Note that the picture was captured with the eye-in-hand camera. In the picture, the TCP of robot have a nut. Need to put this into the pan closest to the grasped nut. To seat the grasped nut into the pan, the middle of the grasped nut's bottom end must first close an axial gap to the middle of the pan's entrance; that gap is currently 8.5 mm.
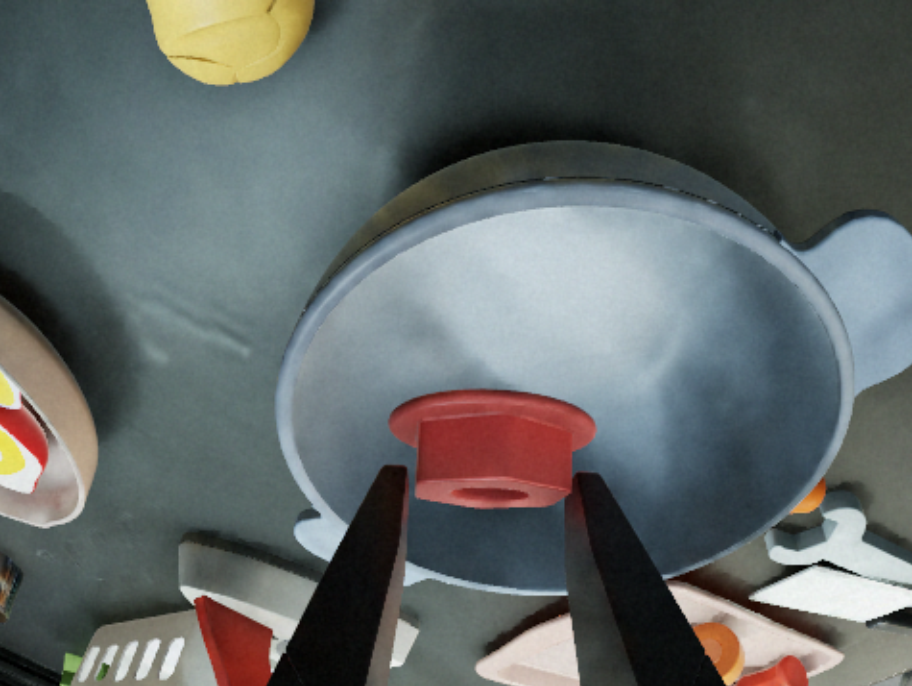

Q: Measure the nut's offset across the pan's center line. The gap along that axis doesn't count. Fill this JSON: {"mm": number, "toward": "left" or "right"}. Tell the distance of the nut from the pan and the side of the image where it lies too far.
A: {"mm": 13.9, "toward": "left"}
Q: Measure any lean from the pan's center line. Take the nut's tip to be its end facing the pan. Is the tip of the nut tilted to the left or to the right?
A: The tip is tilted to the right.
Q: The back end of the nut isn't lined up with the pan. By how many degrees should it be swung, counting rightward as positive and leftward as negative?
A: +3°
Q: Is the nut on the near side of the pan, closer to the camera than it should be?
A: Yes
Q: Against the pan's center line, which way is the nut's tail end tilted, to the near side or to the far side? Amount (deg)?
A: 26 degrees to the far side
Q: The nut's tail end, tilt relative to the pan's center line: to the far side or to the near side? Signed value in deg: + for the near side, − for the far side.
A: -26
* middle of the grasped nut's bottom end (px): [492, 422]
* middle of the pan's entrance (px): [569, 463]
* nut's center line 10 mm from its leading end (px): [490, 481]
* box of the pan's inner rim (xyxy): [292, 206, 837, 591]
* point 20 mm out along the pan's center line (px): [576, 547]
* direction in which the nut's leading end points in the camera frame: [0.02, -0.97, 0.23]
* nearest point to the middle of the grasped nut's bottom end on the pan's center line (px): [572, 497]
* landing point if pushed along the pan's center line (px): [493, 387]
